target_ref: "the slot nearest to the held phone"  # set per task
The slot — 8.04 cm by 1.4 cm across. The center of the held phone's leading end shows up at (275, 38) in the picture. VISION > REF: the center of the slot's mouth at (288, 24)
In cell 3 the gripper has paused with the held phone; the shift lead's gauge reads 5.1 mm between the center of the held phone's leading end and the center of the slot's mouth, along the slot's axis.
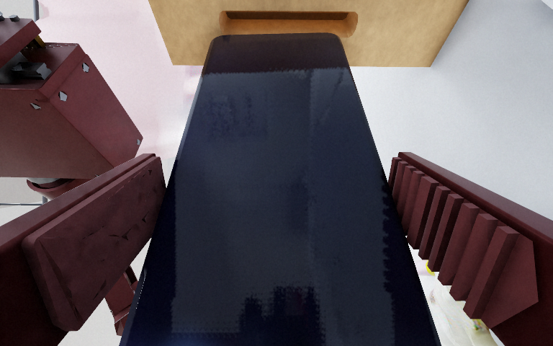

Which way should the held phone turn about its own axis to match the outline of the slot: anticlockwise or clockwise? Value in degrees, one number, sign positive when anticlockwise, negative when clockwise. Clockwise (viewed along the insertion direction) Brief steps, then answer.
Across its leading end, its midline runs from (219, 39) to (331, 37)
Matched to the slot, that would run from (219, 38) to (331, 38)
So it's rolled about 1° anticlockwise
Answer: -1

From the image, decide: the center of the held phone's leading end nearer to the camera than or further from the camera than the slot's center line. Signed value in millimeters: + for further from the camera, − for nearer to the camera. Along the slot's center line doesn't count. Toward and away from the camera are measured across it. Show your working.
Leading end at (275, 38), slot at (288, 24)
Gap along the axis ≈ 5.1 mm
Pushed straight in, it lands at (275, 34)
Its miss has a component of 9.1 px further from the camera
Scale that way ≈ 1.8 px/mm
Offset = 9.1 / 1.8 = 5.1 mm
Answer: 5.1

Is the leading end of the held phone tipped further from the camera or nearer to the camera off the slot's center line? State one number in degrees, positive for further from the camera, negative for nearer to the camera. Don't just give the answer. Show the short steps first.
Leading end at (275, 38)
50 mm back along its center line: (275, 91)
If it were straight, that would be at (274, 91)
The difference has a component of 0.5 px nearer to the camera
At about 1.81 px/mm, that's 0.5 / 1.81 = 0.3 mm
Its rear end leans asin(0.3 / 50) = 0° that way
Answer: 0

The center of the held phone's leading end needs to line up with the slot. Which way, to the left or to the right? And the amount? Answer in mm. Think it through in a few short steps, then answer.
Leading end at (275, 38), slot at (288, 24)
Gap along the axis ≈ 5.1 mm
Pushed straight in, it lands at (275, 34)
Its miss has a component of 13.0 px to the left
Scale that way ≈ 1.68 px/mm
Offset = 13.0 / 1.68 = 7.7 mm
Answer: right, 7.7 mm

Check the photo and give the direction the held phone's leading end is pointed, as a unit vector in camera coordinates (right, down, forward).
[-0.01, -0.82, 0.57]

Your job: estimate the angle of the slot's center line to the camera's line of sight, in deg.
23°

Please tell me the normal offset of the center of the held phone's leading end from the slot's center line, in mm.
9.2 mm
